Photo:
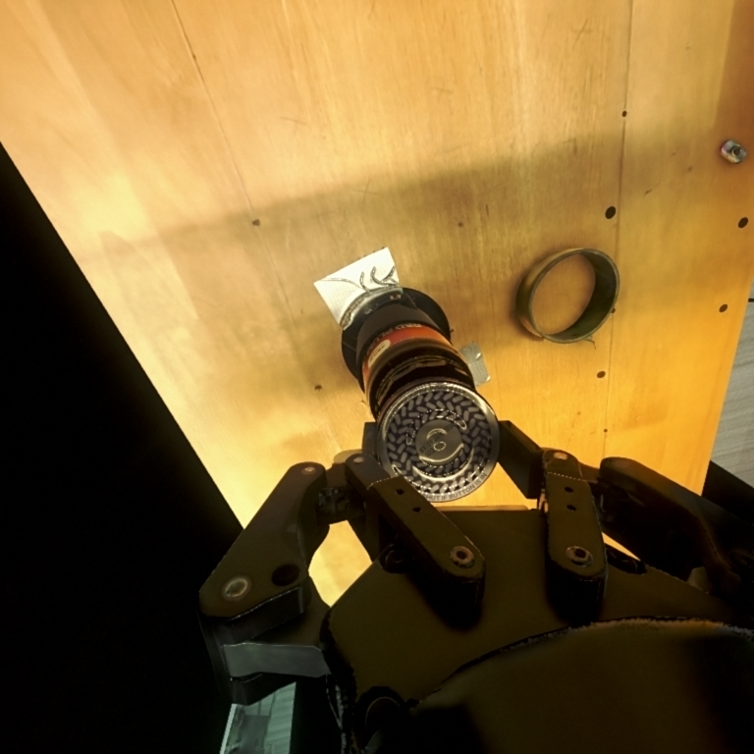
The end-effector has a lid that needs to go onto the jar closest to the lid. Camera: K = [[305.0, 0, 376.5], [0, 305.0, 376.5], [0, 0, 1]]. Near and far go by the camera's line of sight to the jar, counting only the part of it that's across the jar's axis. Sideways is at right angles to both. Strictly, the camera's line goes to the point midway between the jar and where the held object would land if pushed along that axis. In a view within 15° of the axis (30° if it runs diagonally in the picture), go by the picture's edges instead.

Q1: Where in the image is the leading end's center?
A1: (435, 437)
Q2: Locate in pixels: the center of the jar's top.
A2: (430, 412)
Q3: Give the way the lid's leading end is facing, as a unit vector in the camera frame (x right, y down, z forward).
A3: [-0.01, -0.10, 0.99]
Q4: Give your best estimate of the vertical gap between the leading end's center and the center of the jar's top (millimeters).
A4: 14
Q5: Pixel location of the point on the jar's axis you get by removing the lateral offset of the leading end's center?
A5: (436, 426)
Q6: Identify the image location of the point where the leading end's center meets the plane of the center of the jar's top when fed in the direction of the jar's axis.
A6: (429, 423)
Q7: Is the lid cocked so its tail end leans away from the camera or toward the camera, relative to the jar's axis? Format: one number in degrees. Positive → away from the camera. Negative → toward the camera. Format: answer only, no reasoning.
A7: -17.3
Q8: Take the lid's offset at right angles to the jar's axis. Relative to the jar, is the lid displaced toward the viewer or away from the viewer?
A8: Away from the viewer
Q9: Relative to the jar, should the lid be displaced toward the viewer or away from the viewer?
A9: Toward the viewer
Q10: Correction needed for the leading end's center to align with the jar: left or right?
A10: Right
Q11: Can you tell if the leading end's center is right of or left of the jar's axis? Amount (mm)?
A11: 3 mm left
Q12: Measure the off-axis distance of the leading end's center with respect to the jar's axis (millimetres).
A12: 7
